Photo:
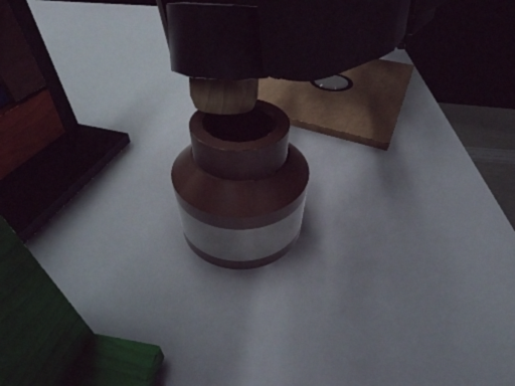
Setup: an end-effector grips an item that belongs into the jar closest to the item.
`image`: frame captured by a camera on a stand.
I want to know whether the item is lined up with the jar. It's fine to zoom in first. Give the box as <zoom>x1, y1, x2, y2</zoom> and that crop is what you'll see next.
<zoom>90, 0, 330, 240</zoom>
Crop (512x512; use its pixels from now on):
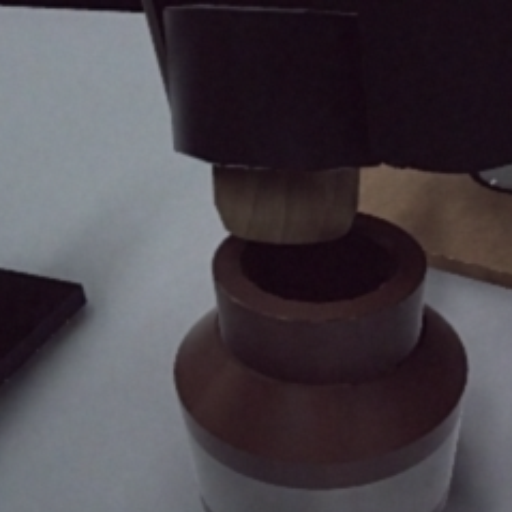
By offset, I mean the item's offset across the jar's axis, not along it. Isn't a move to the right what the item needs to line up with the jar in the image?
Yes
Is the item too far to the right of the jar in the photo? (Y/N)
N
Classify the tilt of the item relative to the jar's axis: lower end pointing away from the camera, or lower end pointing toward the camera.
Toward
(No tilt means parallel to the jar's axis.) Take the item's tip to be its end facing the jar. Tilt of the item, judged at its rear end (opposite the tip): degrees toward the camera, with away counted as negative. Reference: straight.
-15°
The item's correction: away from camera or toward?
Toward the camera.
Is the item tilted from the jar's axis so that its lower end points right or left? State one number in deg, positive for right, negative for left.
-3
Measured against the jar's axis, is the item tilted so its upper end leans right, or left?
Right
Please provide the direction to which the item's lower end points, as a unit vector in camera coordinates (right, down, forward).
[-0.05, 0.88, 0.47]
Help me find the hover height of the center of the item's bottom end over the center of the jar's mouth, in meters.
0.004 m
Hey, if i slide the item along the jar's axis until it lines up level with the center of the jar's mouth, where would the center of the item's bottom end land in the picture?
(288, 252)
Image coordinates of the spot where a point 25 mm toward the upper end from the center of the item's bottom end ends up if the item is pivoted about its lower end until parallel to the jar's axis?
(276, 55)
